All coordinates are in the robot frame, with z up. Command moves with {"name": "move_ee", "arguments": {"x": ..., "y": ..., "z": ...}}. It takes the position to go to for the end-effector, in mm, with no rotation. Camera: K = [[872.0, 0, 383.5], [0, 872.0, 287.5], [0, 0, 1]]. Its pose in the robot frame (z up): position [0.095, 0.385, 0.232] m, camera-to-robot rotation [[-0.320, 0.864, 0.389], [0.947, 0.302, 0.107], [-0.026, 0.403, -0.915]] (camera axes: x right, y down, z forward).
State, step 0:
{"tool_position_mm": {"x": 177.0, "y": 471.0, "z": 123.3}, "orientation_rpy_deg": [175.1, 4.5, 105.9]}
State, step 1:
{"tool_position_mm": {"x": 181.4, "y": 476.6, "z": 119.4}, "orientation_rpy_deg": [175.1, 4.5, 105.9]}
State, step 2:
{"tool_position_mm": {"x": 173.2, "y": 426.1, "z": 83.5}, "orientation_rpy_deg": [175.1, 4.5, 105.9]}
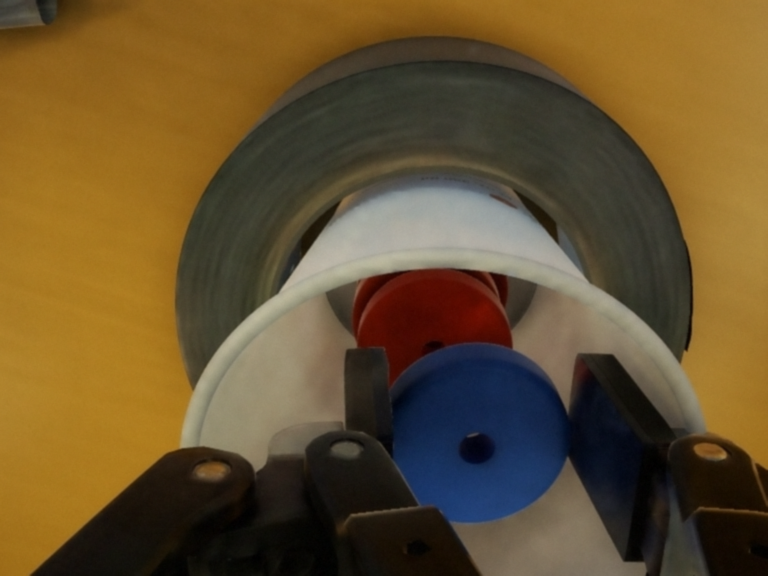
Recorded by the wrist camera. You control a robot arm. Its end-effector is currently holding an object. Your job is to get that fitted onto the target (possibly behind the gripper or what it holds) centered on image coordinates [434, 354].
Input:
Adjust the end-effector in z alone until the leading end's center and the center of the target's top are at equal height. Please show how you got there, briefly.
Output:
Now at {"x": 173.2, "y": 426.1, "z": 83.5}
Move by {"x": 0.0, "y": 0.0, "z": -31.4}
x: 173.2 + 0.0 = 173.2
y: 426.1 + 0.0 = 426.1
z: 83.5 - 31.4 = 52.1
Answer: {"name": "move_ee", "arguments": {"x": 173.2, "y": 426.1, "z": 52.1}}
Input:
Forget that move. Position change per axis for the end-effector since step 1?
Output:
{"x": -8.2, "y": -50.5, "z": -35.9}
